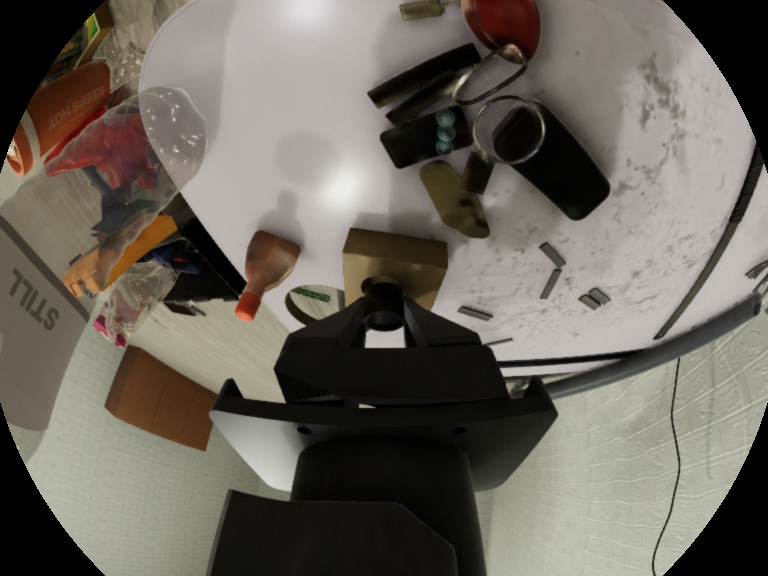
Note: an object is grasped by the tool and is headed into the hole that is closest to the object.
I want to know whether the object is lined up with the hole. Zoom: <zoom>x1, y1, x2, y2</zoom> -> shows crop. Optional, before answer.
<zoom>350, 250, 450, 350</zoom>
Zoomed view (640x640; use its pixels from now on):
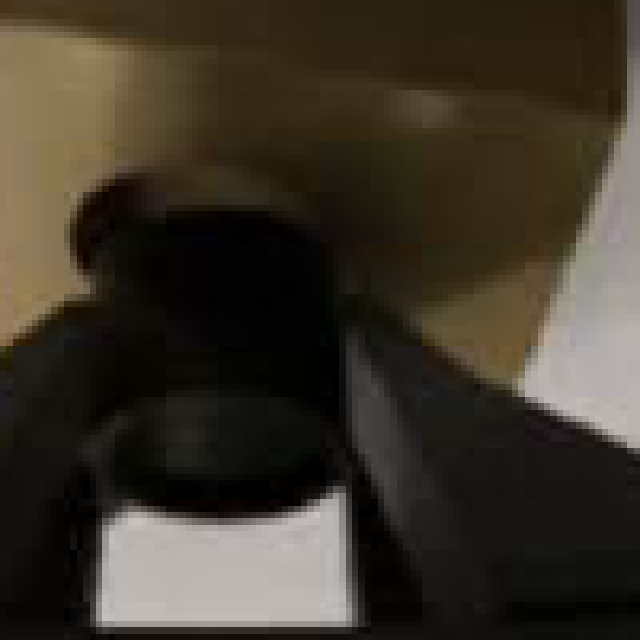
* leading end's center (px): (220, 282)
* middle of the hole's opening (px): (206, 255)
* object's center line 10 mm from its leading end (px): (220, 373)
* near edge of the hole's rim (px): (219, 168)
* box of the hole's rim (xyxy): [68, 166, 345, 334]
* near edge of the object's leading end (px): (233, 203)
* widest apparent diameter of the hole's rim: 278 px
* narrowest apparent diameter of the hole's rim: 165 px
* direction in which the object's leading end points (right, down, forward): [0.00, -0.81, 0.59]
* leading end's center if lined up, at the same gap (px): (202, 277)
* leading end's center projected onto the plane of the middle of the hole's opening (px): (223, 261)

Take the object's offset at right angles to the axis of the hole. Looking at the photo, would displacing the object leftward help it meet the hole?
Yes

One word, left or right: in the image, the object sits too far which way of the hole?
right

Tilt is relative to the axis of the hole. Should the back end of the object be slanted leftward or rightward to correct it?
It should be slanted leftward.
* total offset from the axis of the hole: 0.0017 m
